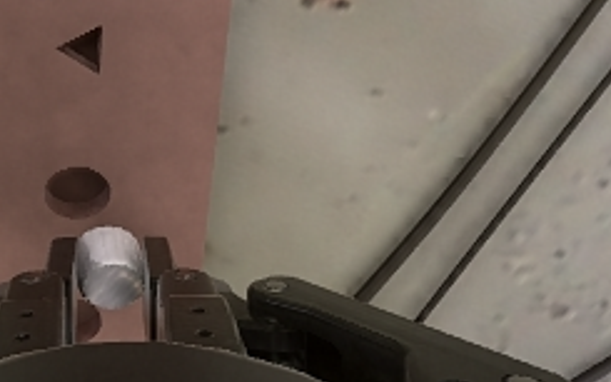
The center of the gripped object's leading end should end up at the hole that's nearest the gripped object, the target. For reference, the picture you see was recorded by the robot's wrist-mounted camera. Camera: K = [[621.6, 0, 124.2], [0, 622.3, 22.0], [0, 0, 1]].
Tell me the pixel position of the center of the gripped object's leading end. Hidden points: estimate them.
(106, 252)

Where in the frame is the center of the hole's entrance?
(77, 193)

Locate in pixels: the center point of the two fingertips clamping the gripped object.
(109, 272)

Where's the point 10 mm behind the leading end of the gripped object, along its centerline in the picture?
(109, 272)

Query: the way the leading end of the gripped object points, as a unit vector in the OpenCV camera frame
[-0.11, -0.18, 0.98]

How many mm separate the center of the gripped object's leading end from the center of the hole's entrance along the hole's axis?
18 mm

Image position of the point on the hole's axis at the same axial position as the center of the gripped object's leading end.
(80, 225)

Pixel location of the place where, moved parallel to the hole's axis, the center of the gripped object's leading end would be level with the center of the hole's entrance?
(101, 218)

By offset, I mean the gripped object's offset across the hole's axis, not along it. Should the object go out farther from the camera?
No

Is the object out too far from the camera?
Yes
